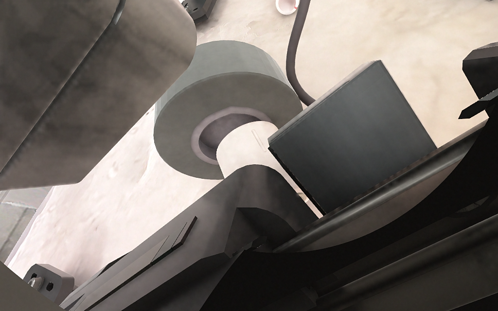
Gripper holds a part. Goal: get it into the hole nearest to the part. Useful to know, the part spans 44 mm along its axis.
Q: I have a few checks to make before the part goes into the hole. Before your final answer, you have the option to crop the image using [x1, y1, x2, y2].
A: [160, 70, 340, 250]
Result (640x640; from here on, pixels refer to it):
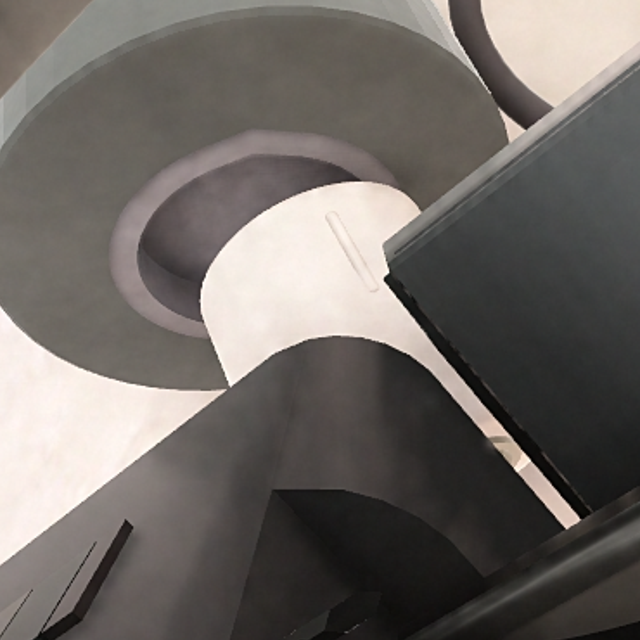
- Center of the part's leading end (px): (313, 269)
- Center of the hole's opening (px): (263, 251)
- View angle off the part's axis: 56°
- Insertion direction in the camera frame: [-0.23, -0.78, 0.59]
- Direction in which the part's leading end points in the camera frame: [-0.39, -0.76, 0.53]
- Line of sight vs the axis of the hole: 49°
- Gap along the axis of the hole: 5.6 mm
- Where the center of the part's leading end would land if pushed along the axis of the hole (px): (306, 245)
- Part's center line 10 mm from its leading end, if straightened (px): (327, 314)

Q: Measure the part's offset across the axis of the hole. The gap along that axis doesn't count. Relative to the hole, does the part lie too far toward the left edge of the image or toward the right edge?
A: It lies too far toward the right edge.

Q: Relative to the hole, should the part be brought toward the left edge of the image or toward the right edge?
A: It should be brought toward the left edge.

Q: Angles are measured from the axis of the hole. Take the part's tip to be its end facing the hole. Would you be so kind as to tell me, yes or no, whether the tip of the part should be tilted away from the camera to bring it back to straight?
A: Yes

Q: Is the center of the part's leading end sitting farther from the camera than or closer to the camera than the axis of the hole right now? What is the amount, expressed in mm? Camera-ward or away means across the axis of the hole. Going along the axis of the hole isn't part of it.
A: Farther, 1.6 mm

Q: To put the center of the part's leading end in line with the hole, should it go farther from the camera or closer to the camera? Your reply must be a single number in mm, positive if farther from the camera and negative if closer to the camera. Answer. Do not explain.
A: -1.6

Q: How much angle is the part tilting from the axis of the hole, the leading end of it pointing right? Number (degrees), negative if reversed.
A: -9

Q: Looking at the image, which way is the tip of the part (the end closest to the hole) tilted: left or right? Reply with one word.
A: left
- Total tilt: 10°
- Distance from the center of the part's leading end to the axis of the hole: 7.8 mm
